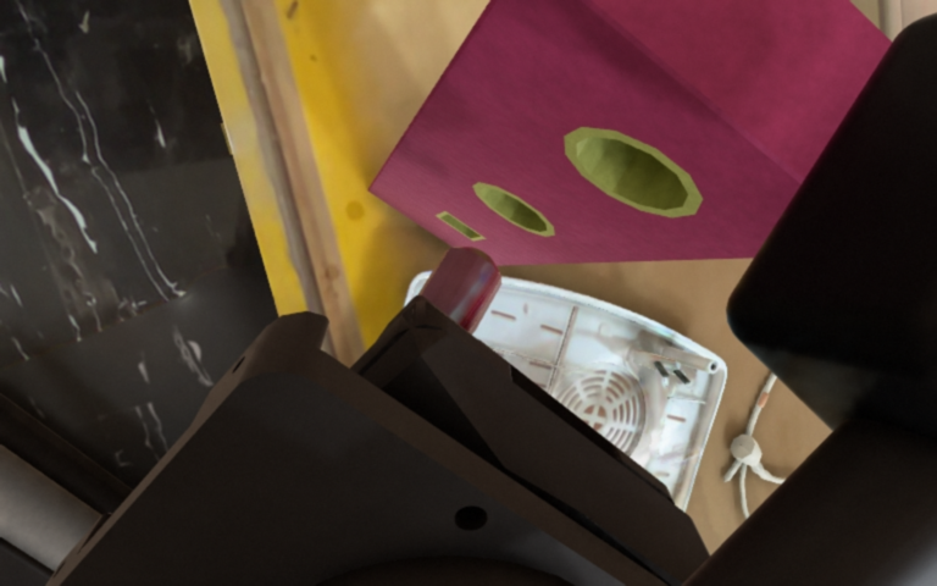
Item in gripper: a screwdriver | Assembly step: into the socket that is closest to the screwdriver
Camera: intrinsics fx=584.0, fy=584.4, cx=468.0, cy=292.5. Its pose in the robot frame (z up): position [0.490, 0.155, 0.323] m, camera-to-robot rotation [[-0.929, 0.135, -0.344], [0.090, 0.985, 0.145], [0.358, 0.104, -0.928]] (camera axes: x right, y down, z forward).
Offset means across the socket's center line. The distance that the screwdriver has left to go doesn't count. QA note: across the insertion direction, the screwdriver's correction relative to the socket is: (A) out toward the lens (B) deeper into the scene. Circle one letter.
B

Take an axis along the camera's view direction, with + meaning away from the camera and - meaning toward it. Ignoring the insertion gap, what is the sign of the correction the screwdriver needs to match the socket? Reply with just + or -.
+

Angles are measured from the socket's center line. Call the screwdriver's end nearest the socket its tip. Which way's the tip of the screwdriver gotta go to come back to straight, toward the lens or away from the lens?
Toward

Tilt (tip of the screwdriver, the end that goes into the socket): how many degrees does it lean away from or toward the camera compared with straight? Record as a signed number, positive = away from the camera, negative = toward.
16°

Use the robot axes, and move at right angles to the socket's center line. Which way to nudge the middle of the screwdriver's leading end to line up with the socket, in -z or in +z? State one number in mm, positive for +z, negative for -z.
-4.6

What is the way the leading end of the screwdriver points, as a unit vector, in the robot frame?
[-0.67, -0.69, -0.26]

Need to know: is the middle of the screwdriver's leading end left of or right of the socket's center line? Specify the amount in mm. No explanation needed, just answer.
Left, 1.5 mm

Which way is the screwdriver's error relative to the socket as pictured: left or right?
Left
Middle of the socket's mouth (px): (513, 210)
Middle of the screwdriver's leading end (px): (478, 258)
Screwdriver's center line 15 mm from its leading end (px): (456, 295)
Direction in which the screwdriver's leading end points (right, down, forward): [0.47, -0.80, 0.37]
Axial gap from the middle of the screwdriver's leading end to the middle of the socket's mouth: 20.9 mm
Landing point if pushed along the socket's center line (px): (511, 204)
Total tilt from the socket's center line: 16°
